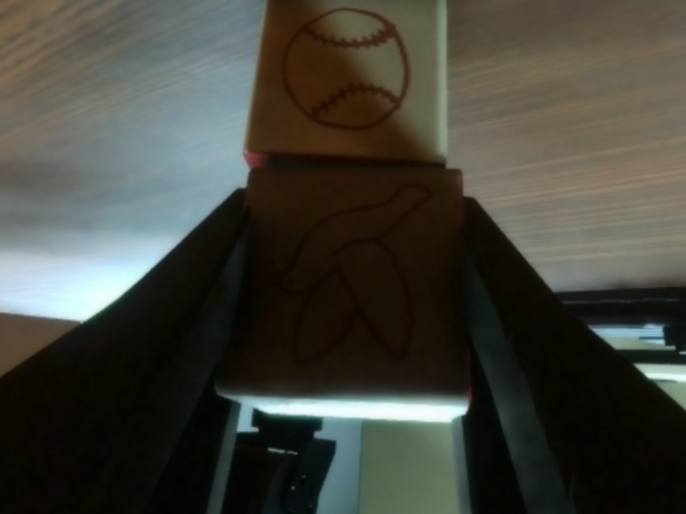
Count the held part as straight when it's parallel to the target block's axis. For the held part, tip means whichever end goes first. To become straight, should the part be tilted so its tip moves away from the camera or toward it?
It should be tilted so its tip moves toward the camera.
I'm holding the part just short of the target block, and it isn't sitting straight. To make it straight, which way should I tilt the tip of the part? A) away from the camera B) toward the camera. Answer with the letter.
B
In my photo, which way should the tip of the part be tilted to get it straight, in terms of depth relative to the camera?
Toward the camera
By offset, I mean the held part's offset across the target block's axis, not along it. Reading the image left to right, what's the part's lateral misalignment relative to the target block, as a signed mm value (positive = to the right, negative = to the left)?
+3.2 mm
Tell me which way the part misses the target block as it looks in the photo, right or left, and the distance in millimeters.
Right, 3.2 millimeters
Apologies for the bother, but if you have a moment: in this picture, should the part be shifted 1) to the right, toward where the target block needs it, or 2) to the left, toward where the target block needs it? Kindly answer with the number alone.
2
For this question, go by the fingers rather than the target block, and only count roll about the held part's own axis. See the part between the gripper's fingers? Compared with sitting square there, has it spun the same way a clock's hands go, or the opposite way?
It has spun the opposite way to a clock's hands, by 7°.
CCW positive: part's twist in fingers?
+7°
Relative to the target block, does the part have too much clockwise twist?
No.
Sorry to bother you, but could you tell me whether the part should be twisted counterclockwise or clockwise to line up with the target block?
Clockwise
